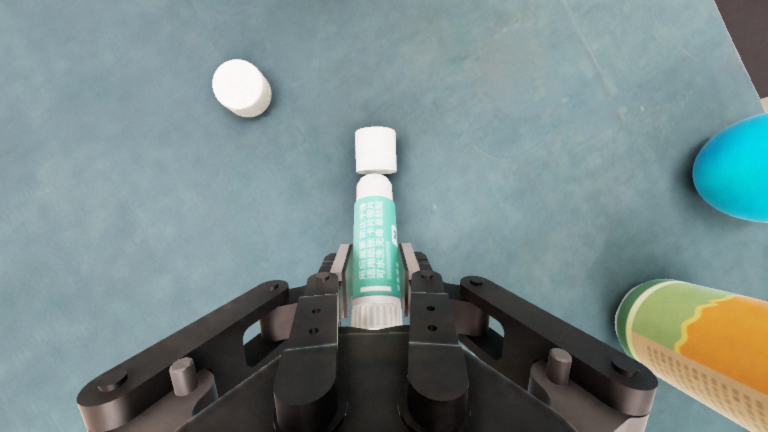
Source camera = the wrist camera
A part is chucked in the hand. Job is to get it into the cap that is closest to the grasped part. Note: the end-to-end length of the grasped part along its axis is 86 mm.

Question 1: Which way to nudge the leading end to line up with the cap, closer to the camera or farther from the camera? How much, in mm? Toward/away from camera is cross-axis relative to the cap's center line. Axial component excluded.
Unclear from this view: somewhere between 5 mm closer and 15 mm farther. I'd look again from closer, or from another side.
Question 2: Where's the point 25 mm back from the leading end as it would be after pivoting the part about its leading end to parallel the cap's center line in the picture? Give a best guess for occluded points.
(375, 223)
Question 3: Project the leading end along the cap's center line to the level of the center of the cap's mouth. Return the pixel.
(373, 171)
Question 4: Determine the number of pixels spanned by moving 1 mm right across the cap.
1.6
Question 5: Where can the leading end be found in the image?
(374, 182)
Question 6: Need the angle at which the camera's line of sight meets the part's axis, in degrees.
55
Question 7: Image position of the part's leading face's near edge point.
(374, 173)
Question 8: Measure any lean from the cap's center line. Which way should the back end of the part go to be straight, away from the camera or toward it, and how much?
Away from the camera, 30 degrees.
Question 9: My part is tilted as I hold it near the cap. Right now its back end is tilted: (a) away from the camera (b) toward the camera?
b
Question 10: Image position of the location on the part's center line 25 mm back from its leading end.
(374, 218)
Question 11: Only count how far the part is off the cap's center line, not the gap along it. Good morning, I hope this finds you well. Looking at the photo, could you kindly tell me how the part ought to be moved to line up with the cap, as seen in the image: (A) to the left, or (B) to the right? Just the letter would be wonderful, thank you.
B
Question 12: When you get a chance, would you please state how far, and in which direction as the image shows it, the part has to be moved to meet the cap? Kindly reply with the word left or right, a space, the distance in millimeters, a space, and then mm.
right 2 mm
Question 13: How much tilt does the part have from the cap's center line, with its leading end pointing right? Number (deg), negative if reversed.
0
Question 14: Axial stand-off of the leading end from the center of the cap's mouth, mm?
7 mm
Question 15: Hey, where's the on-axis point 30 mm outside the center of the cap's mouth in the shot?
(377, 220)
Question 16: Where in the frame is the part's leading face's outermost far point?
(374, 190)
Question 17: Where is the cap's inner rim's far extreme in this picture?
(376, 174)
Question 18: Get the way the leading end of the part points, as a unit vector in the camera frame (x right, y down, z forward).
[-0.03, -0.88, 0.47]
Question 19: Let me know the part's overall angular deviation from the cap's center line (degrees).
30
